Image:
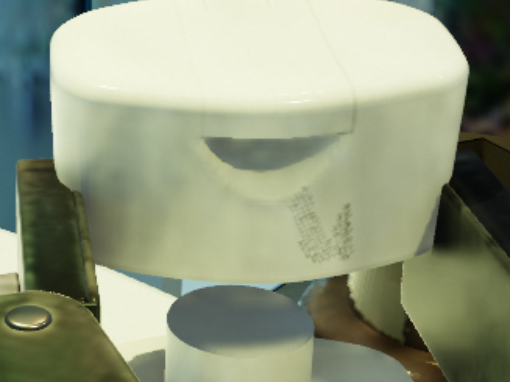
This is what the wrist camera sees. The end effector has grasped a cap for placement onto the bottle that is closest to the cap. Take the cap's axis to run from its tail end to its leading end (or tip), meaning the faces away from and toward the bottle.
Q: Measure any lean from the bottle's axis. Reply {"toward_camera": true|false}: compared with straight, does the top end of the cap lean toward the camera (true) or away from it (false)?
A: {"toward_camera": true}

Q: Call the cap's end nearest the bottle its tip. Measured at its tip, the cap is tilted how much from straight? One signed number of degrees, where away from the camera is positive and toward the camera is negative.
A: +8°

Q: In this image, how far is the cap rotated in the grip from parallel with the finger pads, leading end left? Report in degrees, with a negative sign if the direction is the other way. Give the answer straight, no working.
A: -1

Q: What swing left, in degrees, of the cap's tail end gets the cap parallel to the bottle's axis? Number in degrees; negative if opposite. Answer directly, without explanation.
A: 1

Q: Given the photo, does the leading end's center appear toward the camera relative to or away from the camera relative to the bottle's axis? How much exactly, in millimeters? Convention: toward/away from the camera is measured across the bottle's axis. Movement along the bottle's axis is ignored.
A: 2.7 mm away
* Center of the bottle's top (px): [239, 318]
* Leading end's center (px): [244, 211]
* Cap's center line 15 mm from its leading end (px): [251, 103]
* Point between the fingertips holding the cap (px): [237, 225]
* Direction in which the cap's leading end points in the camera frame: [0.03, 0.88, 0.48]
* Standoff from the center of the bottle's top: 13.3 mm
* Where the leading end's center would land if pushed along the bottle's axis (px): [240, 308]
